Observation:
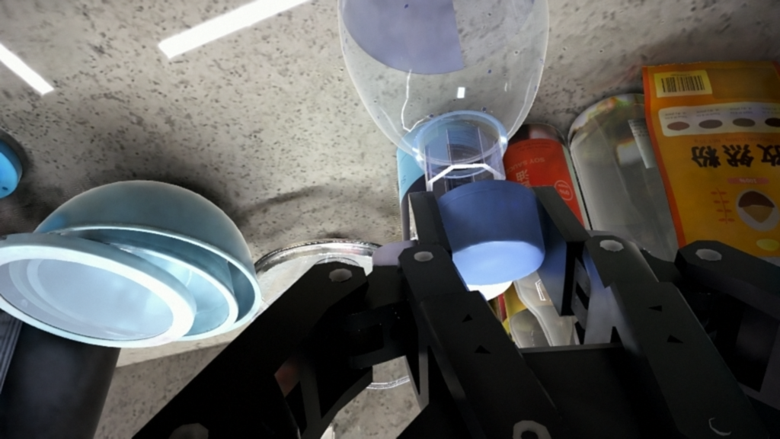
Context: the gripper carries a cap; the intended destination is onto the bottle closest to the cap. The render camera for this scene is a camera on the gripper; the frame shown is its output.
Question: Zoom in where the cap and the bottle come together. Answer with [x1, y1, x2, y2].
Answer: [360, 90, 570, 300]
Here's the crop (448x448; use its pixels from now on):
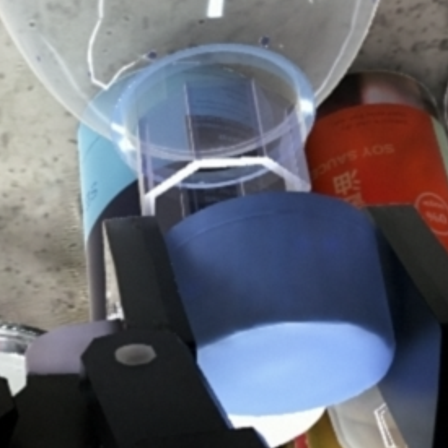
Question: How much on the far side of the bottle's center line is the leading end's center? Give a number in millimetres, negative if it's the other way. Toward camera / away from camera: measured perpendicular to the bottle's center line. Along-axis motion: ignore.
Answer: -0.5
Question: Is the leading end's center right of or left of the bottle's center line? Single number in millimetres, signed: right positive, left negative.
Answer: 4.2
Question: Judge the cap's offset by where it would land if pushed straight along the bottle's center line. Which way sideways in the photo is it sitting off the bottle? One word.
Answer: right
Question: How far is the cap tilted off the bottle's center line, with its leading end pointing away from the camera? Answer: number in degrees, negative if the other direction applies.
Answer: -4.9
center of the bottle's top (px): [225, 211]
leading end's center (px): [263, 252]
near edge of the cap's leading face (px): [254, 192]
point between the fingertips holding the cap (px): [255, 274]
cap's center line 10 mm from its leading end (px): [272, 316]
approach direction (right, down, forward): [-0.04, -0.82, 0.58]
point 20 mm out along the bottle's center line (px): [243, 330]
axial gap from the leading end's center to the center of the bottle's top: 8.3 mm
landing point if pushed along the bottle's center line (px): [255, 204]
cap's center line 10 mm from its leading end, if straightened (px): [273, 312]
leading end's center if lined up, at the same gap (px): [232, 258]
